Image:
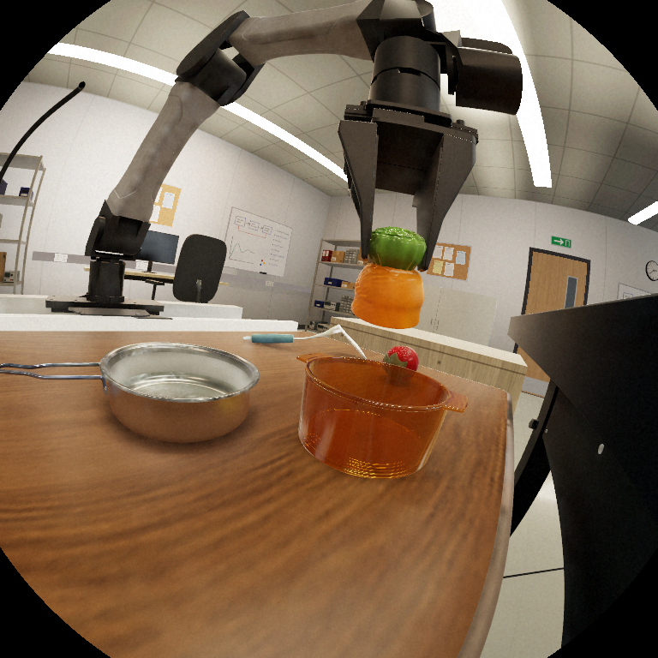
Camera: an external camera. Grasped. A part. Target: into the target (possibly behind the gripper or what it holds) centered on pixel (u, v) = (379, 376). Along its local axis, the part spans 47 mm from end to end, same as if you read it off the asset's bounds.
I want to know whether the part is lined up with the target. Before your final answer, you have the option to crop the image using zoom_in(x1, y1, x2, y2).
zoom_in(210, 170, 500, 460)
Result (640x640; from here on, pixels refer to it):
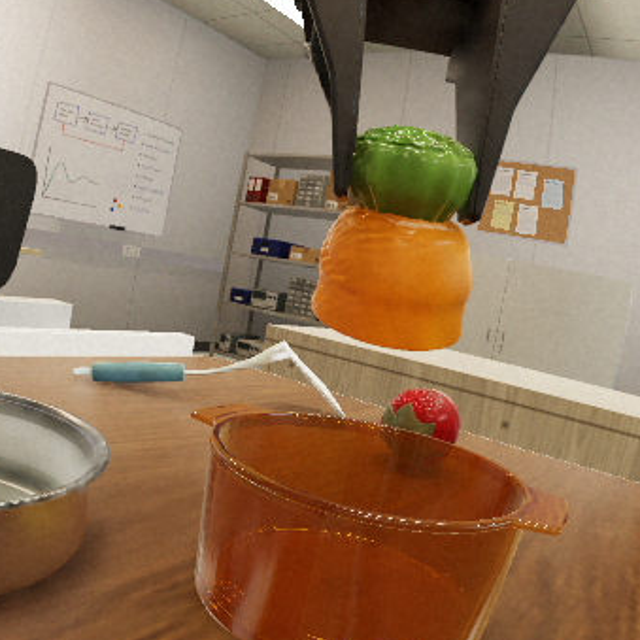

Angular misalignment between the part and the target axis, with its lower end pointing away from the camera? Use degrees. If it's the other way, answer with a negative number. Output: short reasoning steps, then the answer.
If it were straight, the part would be seen about 88° from end-on
It's seen about 69° from end-on
Its back end leans 88 - 69 = 19° toward the camera, so its lower end points away from the camera
Final answer: 19

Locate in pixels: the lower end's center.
(385, 319)

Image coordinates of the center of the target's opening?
(374, 456)

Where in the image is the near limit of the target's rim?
(365, 509)

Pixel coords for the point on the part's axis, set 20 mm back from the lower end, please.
(401, 241)

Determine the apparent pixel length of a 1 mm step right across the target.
3.9

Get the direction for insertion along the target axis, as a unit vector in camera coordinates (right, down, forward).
[-0.18, 0.98, 0.13]

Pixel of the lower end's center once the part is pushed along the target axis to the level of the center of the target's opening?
(357, 453)

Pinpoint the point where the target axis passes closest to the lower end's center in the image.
(403, 322)

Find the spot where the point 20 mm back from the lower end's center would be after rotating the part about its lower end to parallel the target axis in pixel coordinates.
(400, 239)
